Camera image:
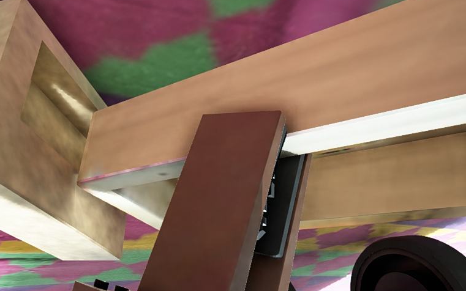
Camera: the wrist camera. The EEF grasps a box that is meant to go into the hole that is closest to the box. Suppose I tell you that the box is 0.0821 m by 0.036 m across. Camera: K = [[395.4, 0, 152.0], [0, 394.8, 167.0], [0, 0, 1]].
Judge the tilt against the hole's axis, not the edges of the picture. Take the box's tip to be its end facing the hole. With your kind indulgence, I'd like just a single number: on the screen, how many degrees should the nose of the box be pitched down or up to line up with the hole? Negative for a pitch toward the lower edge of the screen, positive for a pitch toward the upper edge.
+6°
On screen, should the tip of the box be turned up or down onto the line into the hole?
up
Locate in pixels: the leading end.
[135, 183]
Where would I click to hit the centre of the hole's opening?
[84, 134]
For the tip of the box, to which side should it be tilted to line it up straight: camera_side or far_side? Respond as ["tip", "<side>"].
["tip", "camera_side"]
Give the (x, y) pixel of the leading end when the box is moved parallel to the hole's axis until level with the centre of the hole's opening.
[113, 184]
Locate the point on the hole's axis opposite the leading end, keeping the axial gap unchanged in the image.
[108, 131]
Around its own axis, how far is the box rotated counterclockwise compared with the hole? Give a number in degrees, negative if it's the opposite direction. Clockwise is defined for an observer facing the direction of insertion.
0
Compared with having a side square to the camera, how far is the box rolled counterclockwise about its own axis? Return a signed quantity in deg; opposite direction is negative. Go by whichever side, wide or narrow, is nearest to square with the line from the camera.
-30
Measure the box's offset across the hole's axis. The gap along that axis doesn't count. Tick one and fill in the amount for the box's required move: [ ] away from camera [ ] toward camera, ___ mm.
Toward camera, 25.6 mm
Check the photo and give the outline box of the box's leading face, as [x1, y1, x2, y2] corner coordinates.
[74, 116, 179, 238]
